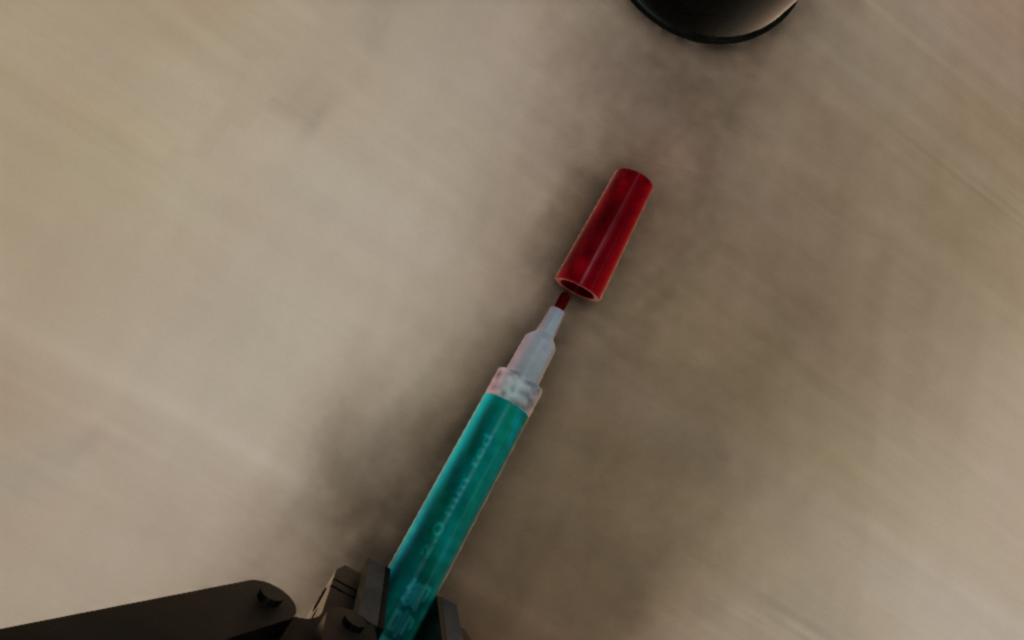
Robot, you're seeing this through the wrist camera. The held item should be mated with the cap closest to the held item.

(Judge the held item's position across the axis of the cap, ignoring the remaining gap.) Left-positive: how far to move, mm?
-2 mm

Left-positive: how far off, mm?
2 mm

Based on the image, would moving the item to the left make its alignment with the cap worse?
Yes

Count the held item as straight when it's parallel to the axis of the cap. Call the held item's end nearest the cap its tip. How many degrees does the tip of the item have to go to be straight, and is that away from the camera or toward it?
12°, toward the camera

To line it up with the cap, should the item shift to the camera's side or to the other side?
the camera's side

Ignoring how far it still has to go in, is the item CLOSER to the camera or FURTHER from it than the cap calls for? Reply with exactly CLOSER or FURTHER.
FURTHER
